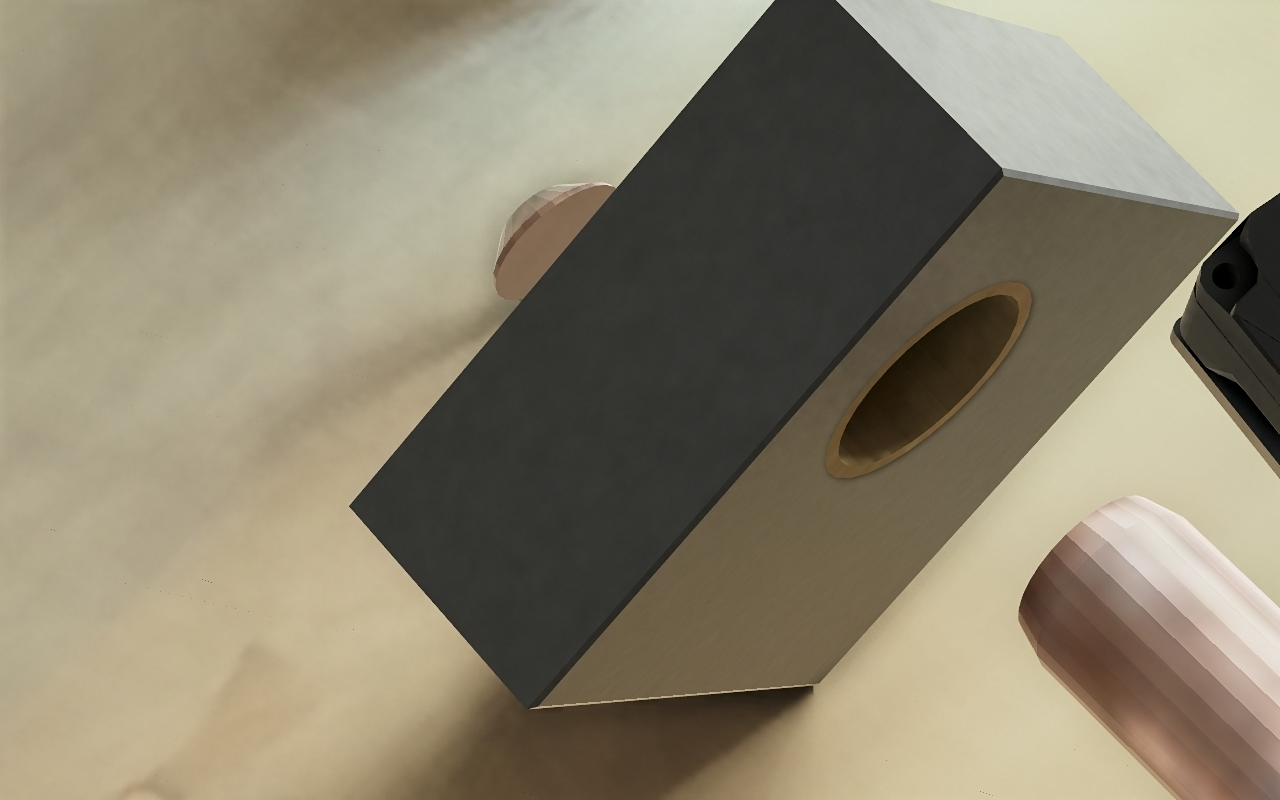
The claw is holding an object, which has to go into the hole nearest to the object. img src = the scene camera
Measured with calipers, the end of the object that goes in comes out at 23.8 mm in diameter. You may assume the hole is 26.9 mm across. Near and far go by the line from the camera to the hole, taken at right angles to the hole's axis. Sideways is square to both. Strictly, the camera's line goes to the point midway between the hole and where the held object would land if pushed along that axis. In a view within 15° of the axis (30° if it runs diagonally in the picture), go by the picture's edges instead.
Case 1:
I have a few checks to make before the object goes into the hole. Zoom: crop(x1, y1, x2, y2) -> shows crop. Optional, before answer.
crop(530, 50, 1280, 800)
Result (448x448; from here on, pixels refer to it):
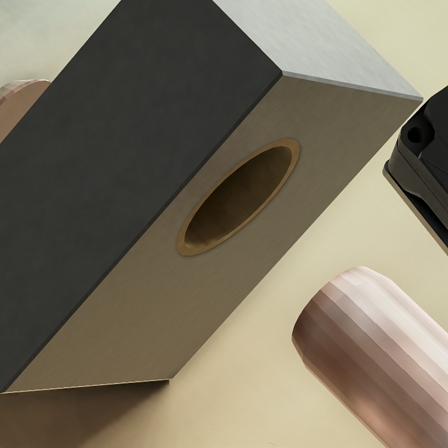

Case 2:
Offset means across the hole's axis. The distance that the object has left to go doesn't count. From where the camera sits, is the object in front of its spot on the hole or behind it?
behind

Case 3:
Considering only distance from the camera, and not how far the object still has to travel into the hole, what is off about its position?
It is too far from the camera

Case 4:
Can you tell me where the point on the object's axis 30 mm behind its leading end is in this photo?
[439, 410]

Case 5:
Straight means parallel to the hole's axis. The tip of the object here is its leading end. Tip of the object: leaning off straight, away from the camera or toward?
Away

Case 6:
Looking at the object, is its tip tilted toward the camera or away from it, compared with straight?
away

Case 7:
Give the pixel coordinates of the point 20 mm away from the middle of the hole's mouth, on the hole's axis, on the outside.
[309, 272]

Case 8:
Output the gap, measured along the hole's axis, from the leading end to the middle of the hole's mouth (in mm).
22.7 mm

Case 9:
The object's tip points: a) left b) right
a

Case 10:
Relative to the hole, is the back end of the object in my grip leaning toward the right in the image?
Yes

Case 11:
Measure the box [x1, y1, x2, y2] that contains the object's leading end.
[289, 264, 372, 349]

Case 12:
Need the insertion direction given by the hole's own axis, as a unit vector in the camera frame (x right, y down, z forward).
[-0.63, -0.69, 0.35]

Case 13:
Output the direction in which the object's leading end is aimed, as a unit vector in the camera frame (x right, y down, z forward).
[-0.62, -0.62, 0.49]

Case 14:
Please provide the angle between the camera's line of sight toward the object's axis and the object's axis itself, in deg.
67 deg

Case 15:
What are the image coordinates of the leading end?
[331, 307]

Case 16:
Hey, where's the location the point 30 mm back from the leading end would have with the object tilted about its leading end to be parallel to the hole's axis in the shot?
[438, 420]

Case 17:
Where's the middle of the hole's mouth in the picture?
[238, 197]

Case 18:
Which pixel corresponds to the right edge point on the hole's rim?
[291, 148]

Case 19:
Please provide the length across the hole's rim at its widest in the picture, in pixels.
142 px

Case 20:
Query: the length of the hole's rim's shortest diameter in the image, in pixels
44 px

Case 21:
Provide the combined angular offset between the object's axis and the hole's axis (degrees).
9 deg
